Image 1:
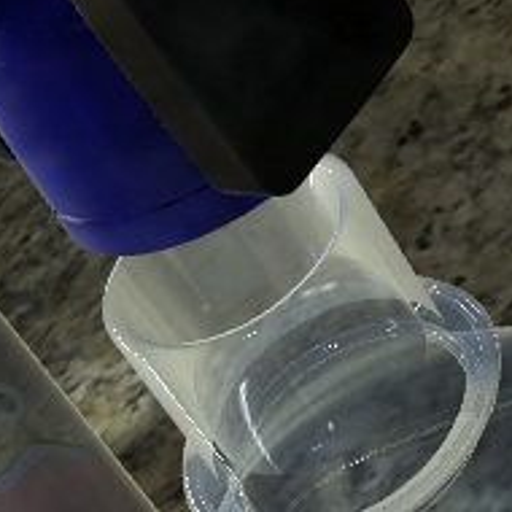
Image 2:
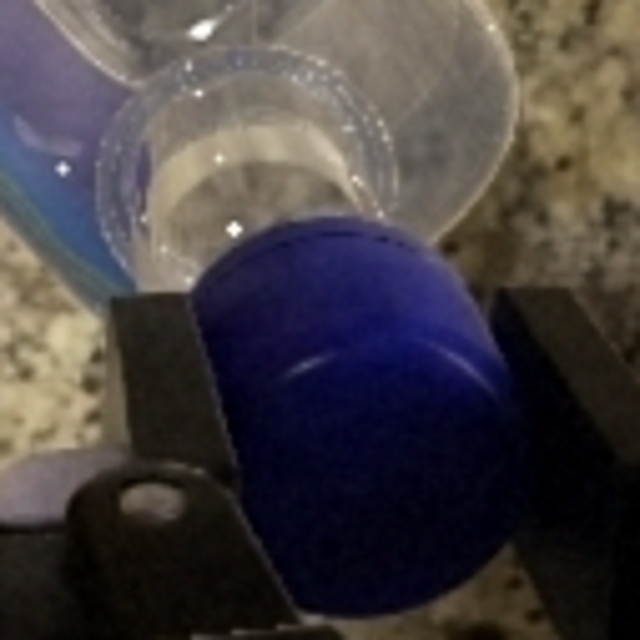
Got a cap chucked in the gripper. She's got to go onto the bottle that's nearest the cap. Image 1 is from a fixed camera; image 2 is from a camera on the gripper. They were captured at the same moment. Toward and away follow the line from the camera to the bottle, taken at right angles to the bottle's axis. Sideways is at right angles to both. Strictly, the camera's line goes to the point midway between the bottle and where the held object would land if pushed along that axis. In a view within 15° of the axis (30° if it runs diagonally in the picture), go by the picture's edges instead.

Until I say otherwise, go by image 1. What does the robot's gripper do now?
Tilt the cap's rear end 4° toward the viewer, pivoting on its leading end. Shift the cap 4.2 mm to the left and 8.2 mm toward the viewer. Then push it straight on.
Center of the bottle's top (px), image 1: (228, 248)
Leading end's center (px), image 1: (213, 140)
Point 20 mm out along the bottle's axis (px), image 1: (110, 76)
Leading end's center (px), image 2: (322, 359)
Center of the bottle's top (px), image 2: (264, 266)
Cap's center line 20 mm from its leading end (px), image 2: (364, 475)
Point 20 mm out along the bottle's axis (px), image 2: (287, 359)
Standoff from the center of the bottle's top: 5.1 mm
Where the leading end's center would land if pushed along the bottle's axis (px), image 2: (315, 336)
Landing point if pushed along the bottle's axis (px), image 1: (240, 180)
